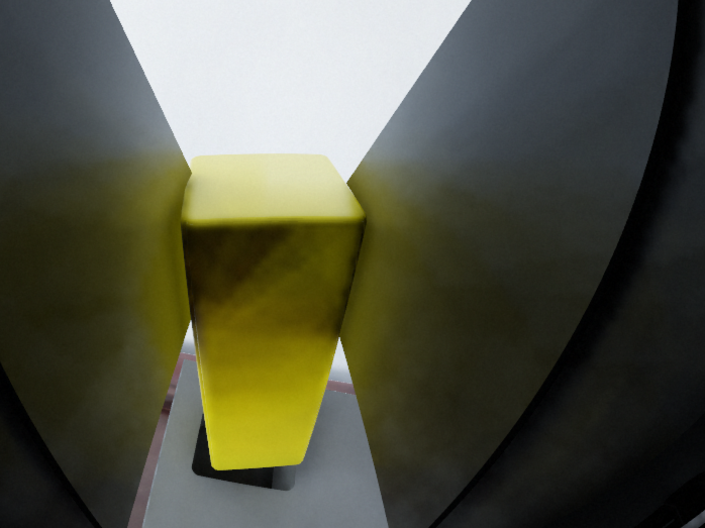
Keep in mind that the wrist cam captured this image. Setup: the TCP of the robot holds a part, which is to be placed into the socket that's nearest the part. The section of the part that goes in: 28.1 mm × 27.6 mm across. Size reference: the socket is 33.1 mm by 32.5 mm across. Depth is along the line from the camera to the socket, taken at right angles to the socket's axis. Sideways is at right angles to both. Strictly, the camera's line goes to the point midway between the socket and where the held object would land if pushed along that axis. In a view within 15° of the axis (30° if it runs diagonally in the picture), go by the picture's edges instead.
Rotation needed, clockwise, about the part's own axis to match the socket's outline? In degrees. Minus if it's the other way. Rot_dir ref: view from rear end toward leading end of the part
11
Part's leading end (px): (254, 429)

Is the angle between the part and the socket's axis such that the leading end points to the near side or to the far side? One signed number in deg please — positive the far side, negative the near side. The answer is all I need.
0

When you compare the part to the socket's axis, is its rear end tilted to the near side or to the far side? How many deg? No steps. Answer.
0°
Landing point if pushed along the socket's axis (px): (250, 436)

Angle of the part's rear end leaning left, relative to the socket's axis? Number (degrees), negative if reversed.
11

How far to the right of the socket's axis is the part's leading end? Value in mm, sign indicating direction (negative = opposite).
0.3
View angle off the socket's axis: 27°
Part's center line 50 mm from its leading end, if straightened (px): (303, 328)

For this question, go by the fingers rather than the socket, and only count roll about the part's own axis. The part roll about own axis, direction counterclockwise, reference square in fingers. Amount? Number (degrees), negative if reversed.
7

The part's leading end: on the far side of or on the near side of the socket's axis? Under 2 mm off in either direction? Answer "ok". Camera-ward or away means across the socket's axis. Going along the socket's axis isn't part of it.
ok
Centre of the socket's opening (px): (249, 436)

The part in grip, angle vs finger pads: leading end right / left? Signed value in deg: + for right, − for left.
0
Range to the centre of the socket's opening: 13.1 cm
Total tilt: 11°
